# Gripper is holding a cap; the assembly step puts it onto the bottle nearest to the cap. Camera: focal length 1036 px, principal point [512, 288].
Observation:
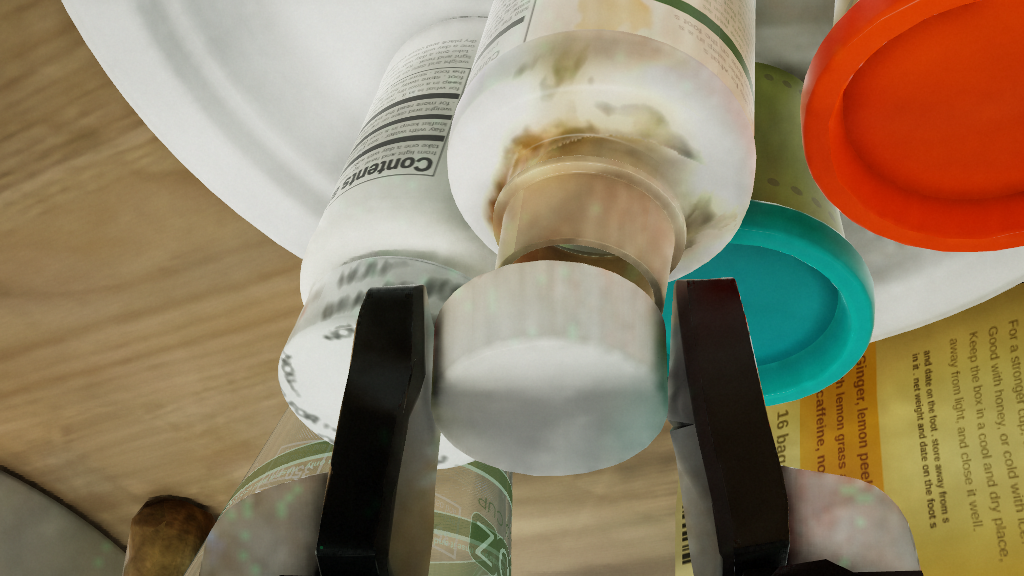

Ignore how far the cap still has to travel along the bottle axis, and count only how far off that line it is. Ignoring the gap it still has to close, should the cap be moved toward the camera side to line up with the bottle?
No
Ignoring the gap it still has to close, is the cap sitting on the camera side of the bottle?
Yes
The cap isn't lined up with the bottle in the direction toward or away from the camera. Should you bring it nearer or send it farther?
Farther
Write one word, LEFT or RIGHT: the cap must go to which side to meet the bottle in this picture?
RIGHT
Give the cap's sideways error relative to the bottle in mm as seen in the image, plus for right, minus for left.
-2.4 mm
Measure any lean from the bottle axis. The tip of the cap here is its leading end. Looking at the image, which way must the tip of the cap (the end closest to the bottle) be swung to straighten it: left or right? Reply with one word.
right
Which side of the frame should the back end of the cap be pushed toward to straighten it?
Left
